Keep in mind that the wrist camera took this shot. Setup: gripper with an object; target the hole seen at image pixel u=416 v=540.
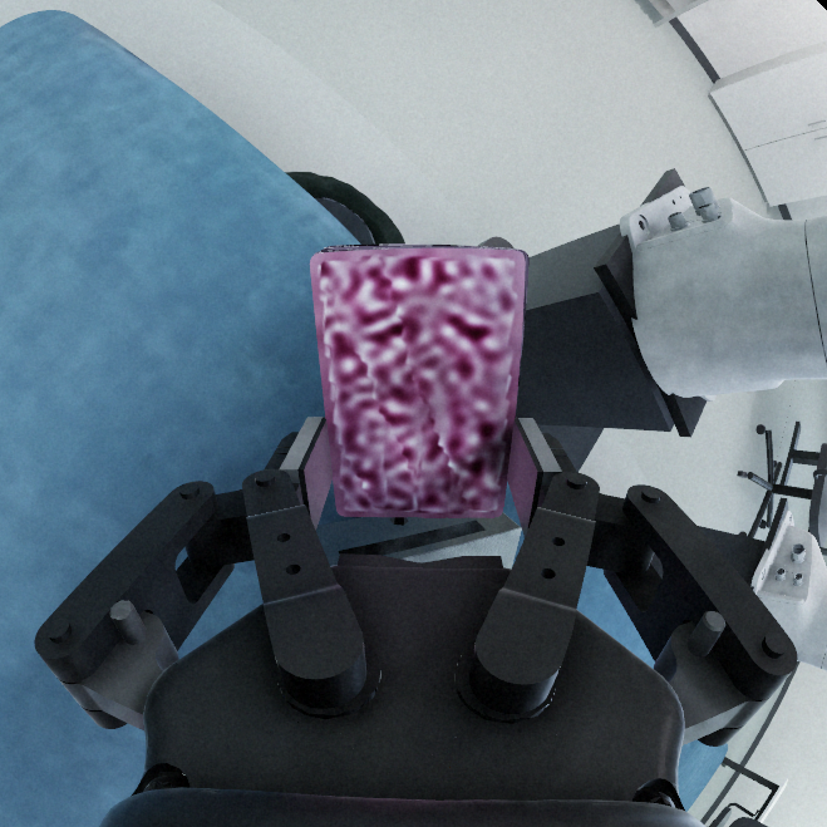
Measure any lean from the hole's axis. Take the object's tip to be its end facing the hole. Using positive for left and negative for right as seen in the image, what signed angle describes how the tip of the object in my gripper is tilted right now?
-3.3°

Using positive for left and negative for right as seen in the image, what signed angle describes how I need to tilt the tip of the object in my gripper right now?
3.3°

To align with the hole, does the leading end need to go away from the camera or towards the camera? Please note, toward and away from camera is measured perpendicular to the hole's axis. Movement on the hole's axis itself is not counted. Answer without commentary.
away

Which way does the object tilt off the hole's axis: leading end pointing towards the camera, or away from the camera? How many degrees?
away, 6.2 degrees

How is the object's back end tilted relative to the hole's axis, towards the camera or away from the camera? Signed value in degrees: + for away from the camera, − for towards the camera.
-6.2

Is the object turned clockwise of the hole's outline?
Yes.

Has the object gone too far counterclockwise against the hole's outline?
No
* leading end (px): [419, 513]
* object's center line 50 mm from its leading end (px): [421, 381]
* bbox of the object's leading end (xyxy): [338, 506, 498, 519]
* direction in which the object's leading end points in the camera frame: [0.05, 0.85, 0.53]
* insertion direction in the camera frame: [-0.03, 0.90, 0.44]
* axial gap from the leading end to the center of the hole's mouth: 16 mm
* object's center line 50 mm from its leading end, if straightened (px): [431, 377]
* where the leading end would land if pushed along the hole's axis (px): [415, 549]
